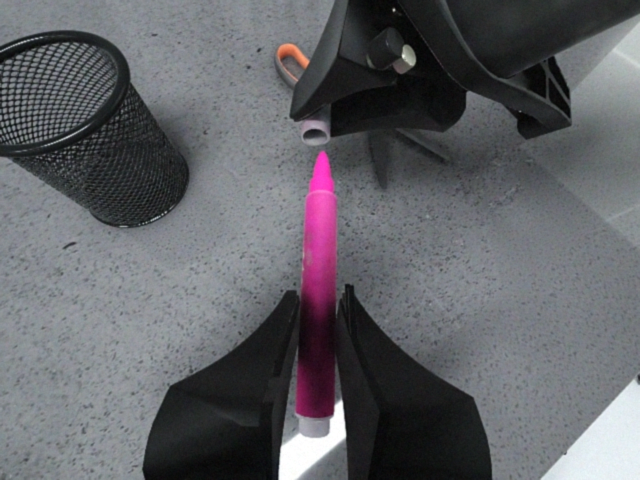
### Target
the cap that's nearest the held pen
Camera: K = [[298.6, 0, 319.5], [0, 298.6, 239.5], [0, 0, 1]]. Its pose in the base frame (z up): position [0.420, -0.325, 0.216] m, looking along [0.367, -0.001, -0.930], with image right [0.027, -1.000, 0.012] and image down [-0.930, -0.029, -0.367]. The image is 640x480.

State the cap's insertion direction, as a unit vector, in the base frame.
[1.00, 0.00, 0.04]

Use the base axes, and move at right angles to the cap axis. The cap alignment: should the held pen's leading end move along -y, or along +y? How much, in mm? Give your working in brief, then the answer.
Move right ≈ -4.2 mm, along [0.00, -1.00, -0.01]
Move to the far side ≈ 0.9 mm, along [0.04, 0.01, -1.00]
y: -4.2 × -1.0 + 0.9 × 0.01 = 4.2 mm
Answer: +y, 4.2 mm

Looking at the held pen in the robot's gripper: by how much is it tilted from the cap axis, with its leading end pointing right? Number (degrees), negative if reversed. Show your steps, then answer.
Leading end at (322, 152)
50 mm back along its center line: (319, 247)
If it were straight, that would be at (320, 246)
The difference has a component of 0.0 px left
At about 2.23 px/mm, that's 0.0 / 2.23 = 0.0 mm
Its tail end leans asin(0.0 / 50) = 0° that way
Answer: 0

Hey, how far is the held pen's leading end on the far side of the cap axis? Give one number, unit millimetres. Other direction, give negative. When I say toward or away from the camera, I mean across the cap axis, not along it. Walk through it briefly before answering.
Leading end at (322, 152), cap at (315, 137)
Gap along the axis ≈ 9.5 mm
Pushed straight in, it lands at (323, 136)
Its miss has a component of 1.1 px to the near side
Scale that way ≈ 1.27 px/mm
Offset = 1.1 / 1.27 = 0.9 mm
Answer: -0.9

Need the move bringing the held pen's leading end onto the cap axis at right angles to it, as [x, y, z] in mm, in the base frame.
[0.0, 4.2, -0.8]

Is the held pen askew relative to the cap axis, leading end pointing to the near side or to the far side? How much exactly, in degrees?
near side, 1°

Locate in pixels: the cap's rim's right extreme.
(327, 137)

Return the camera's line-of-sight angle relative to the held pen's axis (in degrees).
56°

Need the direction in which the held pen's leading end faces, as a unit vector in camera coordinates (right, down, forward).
[0.03, -0.95, 0.31]

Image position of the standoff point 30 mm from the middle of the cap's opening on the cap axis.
(313, 188)

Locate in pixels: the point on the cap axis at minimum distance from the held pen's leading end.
(314, 152)
